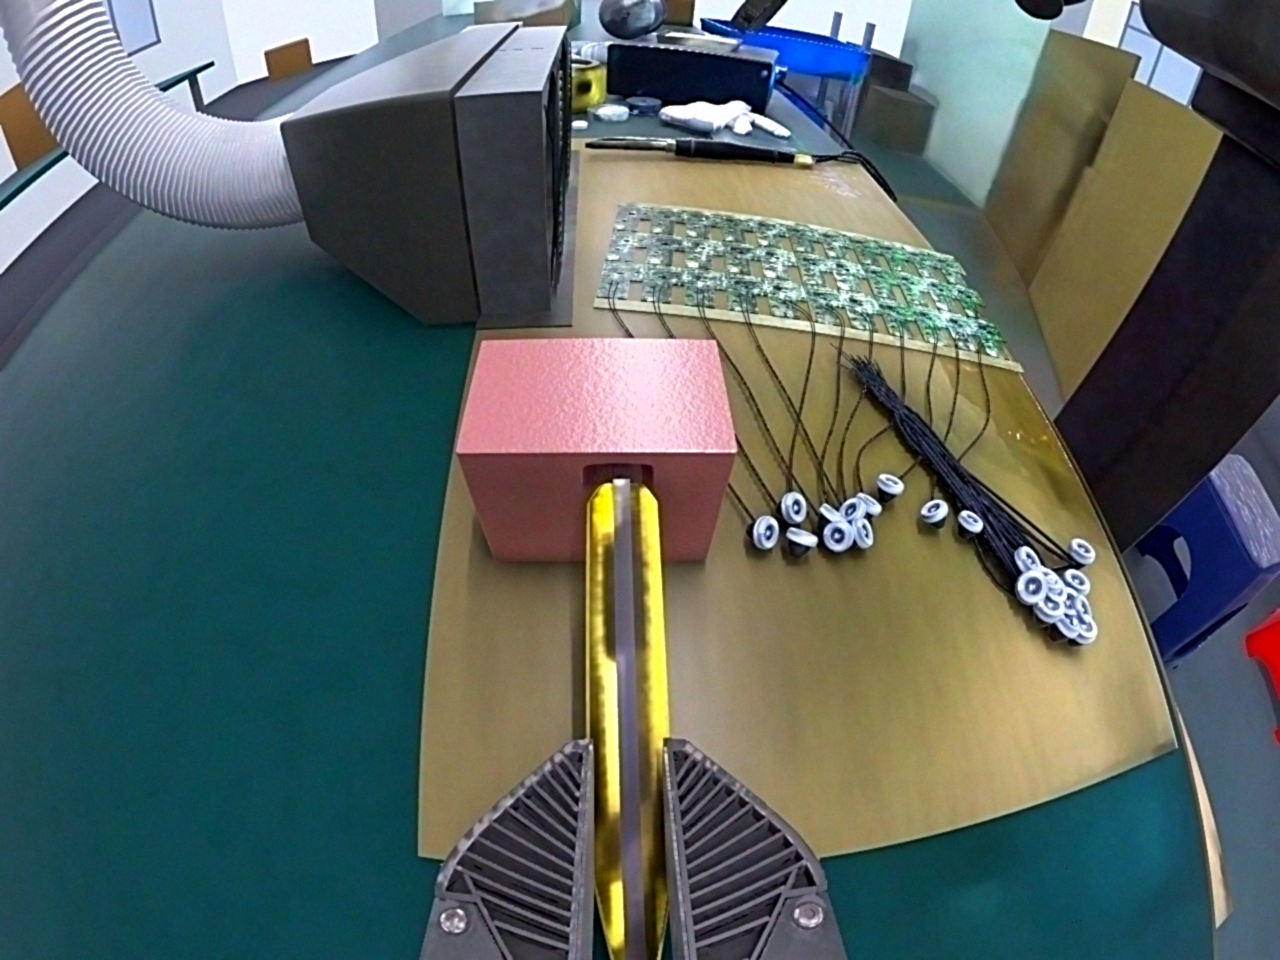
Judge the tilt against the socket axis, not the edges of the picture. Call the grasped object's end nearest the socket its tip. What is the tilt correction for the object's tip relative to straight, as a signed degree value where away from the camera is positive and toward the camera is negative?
+4°

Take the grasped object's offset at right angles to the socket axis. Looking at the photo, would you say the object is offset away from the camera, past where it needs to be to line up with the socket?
No

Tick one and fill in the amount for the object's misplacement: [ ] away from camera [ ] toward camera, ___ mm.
Toward camera, 5 mm

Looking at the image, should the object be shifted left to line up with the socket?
Yes

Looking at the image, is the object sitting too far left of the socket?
No

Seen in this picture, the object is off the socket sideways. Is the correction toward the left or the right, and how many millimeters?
Toward the left, 1 mm
